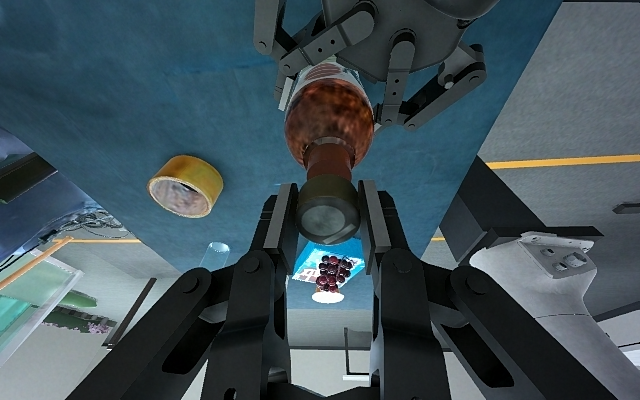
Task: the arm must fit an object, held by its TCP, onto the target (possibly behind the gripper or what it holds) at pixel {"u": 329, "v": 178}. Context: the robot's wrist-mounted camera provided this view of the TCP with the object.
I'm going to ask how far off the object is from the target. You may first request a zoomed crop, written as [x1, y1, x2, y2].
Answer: [270, 130, 400, 260]
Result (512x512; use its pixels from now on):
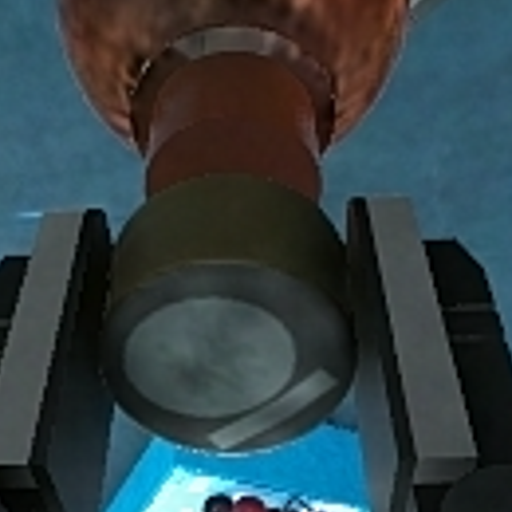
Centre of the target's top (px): (232, 190)
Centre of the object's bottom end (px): (228, 277)
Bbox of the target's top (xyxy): [144, 115, 322, 255]
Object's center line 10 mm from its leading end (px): (228, 325)
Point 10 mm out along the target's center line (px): (233, 238)
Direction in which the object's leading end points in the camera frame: [0.04, -0.57, 0.82]
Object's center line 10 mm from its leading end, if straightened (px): (229, 336)
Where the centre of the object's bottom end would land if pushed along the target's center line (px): (228, 204)
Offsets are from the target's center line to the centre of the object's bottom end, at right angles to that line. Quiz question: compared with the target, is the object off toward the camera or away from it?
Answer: Away from it
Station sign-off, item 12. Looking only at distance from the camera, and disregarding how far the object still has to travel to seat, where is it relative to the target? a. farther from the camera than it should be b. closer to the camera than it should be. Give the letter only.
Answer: a
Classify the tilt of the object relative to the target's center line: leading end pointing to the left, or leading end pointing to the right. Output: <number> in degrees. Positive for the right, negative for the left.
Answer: 1
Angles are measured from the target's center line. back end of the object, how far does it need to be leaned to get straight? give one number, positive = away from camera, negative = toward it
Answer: +10°
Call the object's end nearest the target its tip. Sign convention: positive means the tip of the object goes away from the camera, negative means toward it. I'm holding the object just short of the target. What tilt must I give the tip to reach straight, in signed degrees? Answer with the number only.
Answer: -10
